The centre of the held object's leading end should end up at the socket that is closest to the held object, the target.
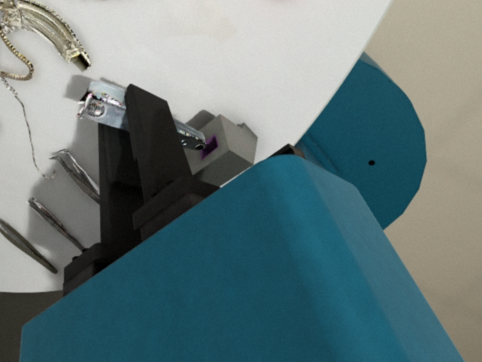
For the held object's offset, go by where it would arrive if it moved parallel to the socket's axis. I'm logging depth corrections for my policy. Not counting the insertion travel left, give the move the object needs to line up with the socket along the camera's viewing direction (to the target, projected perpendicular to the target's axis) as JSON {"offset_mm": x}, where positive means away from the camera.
{"offset_mm": 4.4}

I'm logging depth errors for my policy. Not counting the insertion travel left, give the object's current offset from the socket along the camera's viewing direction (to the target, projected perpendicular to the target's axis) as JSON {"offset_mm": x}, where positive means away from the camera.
{"offset_mm": -4.4}

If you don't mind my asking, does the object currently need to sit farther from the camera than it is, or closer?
farther

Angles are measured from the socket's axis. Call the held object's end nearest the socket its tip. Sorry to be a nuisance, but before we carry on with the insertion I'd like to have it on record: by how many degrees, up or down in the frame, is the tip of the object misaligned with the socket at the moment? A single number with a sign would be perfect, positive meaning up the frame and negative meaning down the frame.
+6°

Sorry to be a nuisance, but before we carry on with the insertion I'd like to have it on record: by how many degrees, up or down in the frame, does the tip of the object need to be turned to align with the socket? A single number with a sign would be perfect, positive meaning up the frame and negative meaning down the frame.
-6°

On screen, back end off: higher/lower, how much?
Lower, 6°
